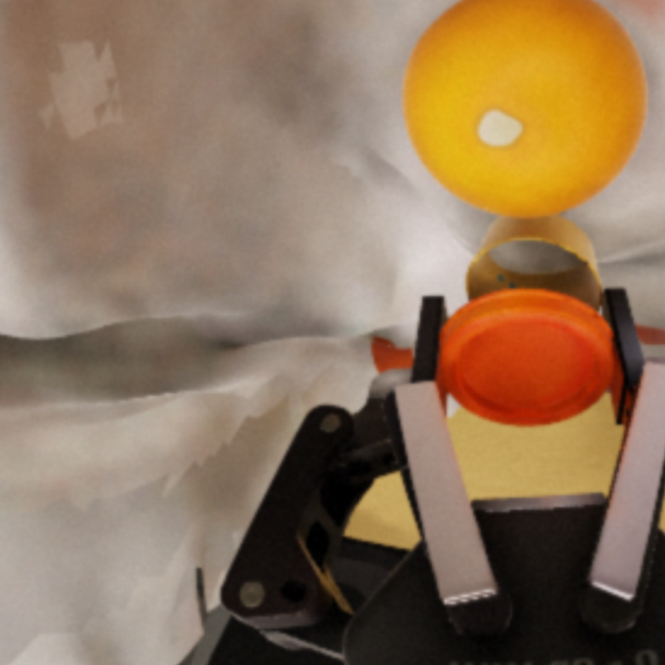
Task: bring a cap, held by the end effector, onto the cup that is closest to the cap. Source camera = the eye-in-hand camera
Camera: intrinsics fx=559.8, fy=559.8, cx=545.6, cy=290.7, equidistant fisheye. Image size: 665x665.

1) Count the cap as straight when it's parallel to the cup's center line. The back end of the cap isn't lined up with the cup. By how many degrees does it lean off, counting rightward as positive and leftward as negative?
+7°
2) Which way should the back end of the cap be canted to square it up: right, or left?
It should be canted left.
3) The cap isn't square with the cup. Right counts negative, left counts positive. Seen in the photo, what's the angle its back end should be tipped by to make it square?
7°
